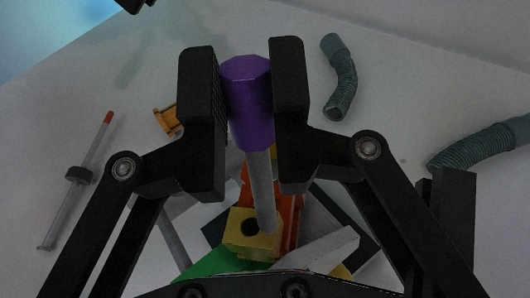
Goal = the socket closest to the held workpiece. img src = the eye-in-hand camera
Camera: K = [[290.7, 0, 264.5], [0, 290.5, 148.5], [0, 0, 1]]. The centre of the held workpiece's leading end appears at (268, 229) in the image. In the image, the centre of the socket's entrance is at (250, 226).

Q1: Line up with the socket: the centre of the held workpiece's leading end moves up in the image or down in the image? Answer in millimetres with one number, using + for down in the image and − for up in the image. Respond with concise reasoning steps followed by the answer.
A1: Bottom at (268, 229), socket at (250, 226)
Gap along the axis ≈ 6.6 mm
Pushed straight in, it lands at (271, 234)
Its miss has a component of 9.4 px down in the image
Scale that way ≈ 2.15 px/mm
Offset = 9.4 / 2.15 = 4.4 mm
=> -4.4

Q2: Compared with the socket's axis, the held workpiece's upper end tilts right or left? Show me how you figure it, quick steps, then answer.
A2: Bottom at (268, 229)
50 mm back along its center line: (255, 143)
If it were straight, that would be at (234, 168)
The difference has a component of 19.1 px right
At about 3.24 px/mm, that's 19.1 / 3.24 = 5.9 mm
Its upper end leans asin(5.9 / 50) = 7° that way, so its bottom points left
=> right

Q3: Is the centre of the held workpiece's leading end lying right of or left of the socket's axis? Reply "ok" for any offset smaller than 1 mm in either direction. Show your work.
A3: Bottom at (268, 229), socket at (250, 226)
Gap along the axis ≈ 6.6 mm
Pushed straight in, it lands at (271, 234)
Its miss has a component of 21.4 px right
Scale that way ≈ 2.16 px/mm
Offset = 21.4 / 2.16 = 9.9 mm
=> right

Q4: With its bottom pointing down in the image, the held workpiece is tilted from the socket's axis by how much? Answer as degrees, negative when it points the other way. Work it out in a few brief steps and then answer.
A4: Bottom at (268, 229)
50 mm back along its center line: (255, 143)
If it were straight, that would be at (234, 168)
The difference has a component of 25.7 px up in the image
At about 2.74 px/mm, that's 25.7 / 2.74 = 9.4 mm
Its upper end leans asin(9.4 / 50) = 11° that way, so its bottom points down in the image
=> 11

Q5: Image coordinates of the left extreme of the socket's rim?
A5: (240, 227)

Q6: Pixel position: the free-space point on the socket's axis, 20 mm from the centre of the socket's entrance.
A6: (238, 209)

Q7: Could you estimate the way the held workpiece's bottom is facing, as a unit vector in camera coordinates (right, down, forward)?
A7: [0.09, 0.72, 0.68]

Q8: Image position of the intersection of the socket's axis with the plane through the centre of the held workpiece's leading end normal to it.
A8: (246, 221)
